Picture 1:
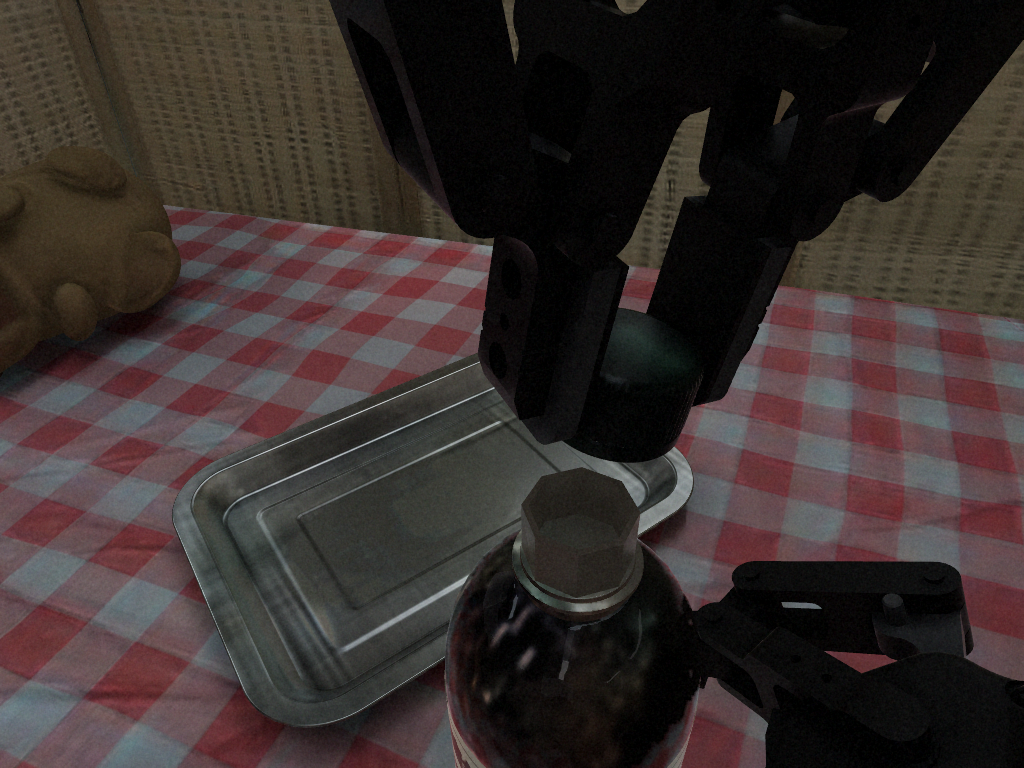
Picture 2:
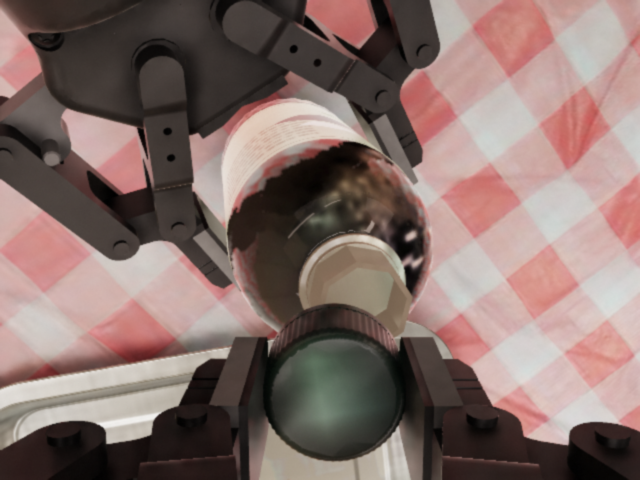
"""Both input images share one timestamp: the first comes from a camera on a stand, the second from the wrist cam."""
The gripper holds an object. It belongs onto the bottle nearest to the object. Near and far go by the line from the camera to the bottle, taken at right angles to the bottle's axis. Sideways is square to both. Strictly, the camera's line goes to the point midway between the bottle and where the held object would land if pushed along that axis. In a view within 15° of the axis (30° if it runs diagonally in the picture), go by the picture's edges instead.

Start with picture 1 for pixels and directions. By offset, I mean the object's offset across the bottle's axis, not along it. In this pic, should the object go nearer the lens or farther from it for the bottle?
Nearer
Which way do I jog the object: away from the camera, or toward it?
toward
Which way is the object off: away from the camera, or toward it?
away
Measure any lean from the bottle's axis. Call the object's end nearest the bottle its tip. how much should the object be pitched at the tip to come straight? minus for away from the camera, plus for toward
-2°
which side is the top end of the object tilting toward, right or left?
right
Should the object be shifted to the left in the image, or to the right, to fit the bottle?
It should be shifted to the left.
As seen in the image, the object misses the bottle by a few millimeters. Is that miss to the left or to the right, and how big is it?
To the right, 4 mm
